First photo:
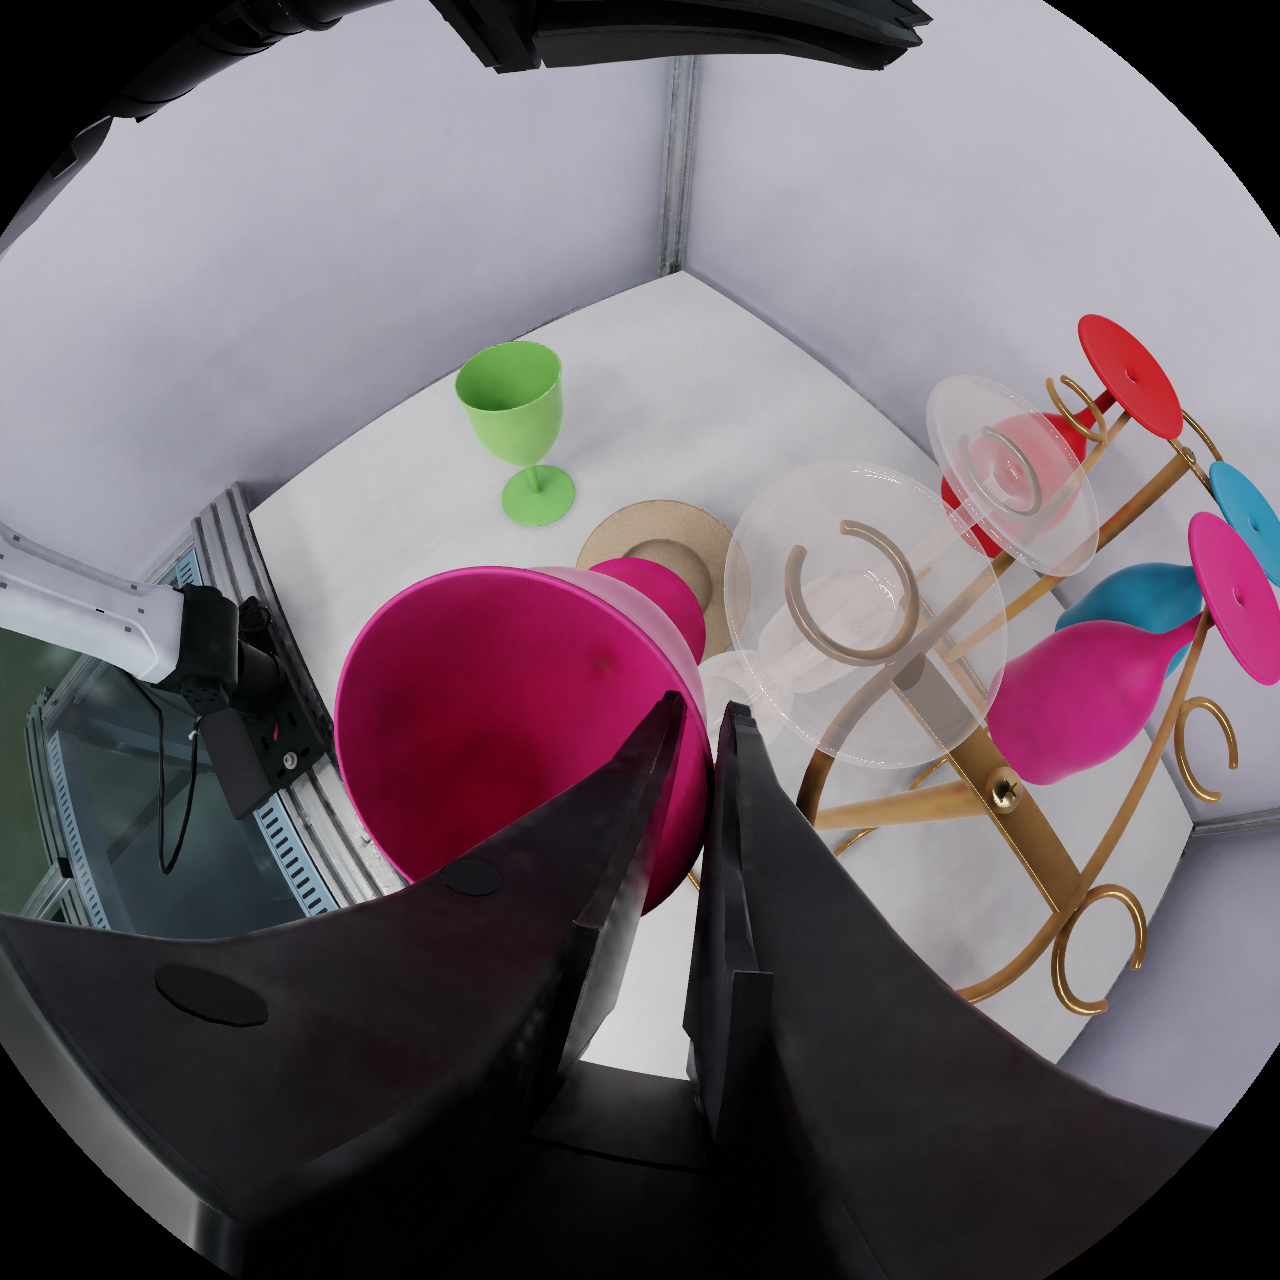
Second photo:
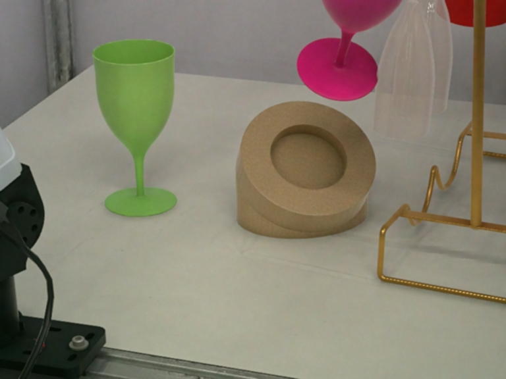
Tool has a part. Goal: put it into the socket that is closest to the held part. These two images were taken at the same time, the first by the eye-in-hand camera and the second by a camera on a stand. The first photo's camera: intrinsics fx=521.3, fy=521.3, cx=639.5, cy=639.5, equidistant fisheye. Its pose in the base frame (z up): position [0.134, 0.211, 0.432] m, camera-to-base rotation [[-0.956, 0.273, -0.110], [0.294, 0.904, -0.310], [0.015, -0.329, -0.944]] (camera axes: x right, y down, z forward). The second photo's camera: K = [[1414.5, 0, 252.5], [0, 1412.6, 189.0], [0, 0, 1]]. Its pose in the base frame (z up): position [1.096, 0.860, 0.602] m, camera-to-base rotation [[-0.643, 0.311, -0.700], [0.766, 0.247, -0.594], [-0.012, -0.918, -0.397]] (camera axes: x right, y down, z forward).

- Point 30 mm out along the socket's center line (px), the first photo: (656, 596)

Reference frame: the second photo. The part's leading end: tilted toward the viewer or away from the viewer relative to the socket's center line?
Toward

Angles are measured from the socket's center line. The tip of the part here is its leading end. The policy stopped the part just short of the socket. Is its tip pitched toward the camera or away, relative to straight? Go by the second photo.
Its tip is pitched toward the camera.
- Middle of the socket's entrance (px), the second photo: (308, 156)

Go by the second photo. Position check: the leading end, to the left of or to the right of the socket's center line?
Left

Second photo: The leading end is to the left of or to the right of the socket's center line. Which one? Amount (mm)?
Left, 1.9 mm
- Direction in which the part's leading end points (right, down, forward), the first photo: [0.14, -0.18, 0.97]
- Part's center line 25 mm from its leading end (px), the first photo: (620, 643)
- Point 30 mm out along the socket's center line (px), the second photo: (314, 139)
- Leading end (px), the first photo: (628, 634)
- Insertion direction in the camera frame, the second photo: [-0.17, 0.54, 0.83]
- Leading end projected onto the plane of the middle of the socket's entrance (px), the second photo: (306, 156)
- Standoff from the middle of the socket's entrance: 142.4 mm
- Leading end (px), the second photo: (337, 69)
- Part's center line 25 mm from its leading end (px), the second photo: (342, 51)
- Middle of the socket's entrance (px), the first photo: (660, 590)

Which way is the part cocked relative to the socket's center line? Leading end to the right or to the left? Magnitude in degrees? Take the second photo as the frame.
Right, 3 degrees

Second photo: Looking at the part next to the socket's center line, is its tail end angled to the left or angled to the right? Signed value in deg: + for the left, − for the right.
3
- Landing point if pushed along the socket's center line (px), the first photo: (658, 589)
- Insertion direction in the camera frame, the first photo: [0.14, -0.25, 0.96]

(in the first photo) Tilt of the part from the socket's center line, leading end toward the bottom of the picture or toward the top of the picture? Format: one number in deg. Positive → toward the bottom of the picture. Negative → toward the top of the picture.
4
